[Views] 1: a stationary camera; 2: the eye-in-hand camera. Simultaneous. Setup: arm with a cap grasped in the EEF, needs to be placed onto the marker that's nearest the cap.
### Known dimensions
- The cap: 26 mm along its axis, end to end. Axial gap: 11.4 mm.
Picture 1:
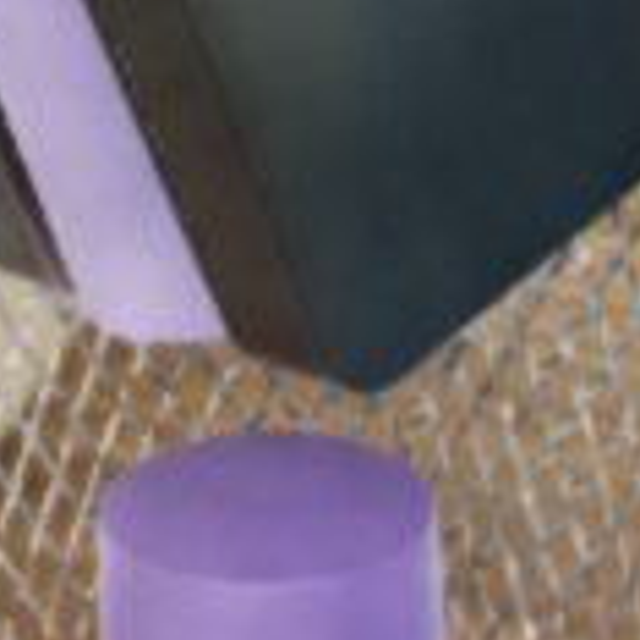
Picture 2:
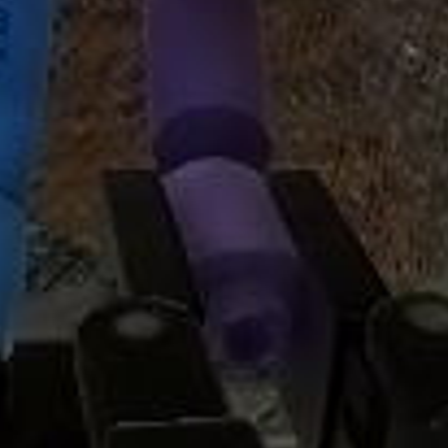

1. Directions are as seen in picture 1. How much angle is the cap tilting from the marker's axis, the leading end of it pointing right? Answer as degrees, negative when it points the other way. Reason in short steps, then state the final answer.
Leading end at (262, 263)
10 mm back along its center line: (198, 34)
If it were straight, that would be at (257, 24)
The difference has a component of 59.2 px left
At about 24.61 px/mm, that's 59.2 / 24.61 = 2.4 mm
Its tail end leans asin(2.4 / 10) = 14° that way, so its leading end points right
So: 14

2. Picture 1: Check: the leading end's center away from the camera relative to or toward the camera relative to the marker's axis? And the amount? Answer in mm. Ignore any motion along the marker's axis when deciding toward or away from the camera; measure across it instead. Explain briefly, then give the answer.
Picture 1: leading end at (262, 263), marker at (266, 499)
Picture 2: leading end at (209, 210), marker at (211, 151)
Let g be the gap along the axis, d the offset away from picture 1's camera, and s the offset to the right in picture 1
s ≈ 0.0 mm
In picture 1 it looks 10.0 mm out along the axis: 0.9 g + 0.44 d = 10.0
In picture 2 it looks -0.5 mm across the axis (right is positive): 0.73 d - 0.69 s = -0.5
Solving: g = 11.4 mm, d = -0.7 mm
So: Toward, 0.7 mm
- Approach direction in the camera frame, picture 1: [0.05, 0.82, 0.57]
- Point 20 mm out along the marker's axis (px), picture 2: (213, 262)
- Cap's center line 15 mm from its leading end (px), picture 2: (230, 281)
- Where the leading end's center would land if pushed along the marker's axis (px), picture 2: (208, 149)
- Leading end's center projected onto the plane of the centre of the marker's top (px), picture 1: (266, 505)
